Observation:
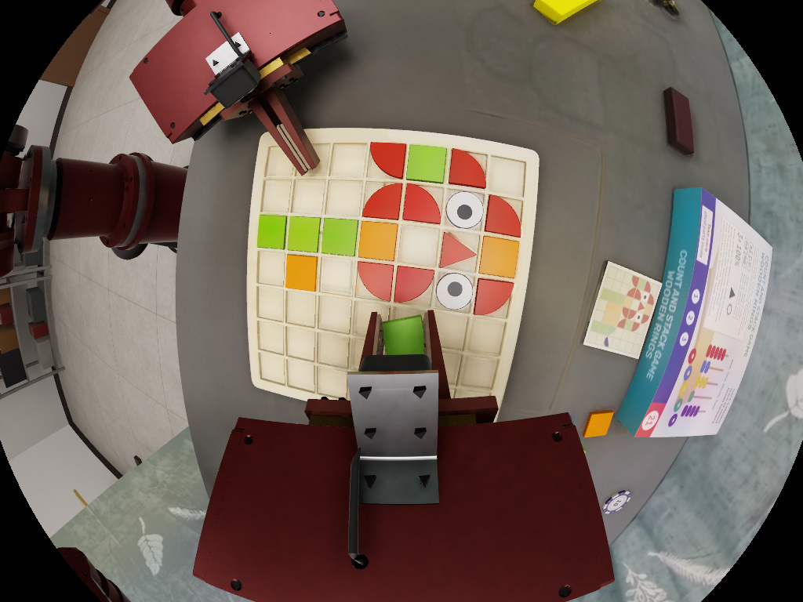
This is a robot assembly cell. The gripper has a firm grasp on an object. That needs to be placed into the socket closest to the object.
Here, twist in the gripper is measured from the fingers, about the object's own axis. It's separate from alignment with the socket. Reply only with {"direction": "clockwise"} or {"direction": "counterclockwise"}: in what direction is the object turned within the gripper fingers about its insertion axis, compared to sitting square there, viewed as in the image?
{"direction": "counterclockwise"}
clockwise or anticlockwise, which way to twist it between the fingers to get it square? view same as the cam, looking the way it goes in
clockwise
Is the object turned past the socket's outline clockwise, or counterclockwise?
counterclockwise
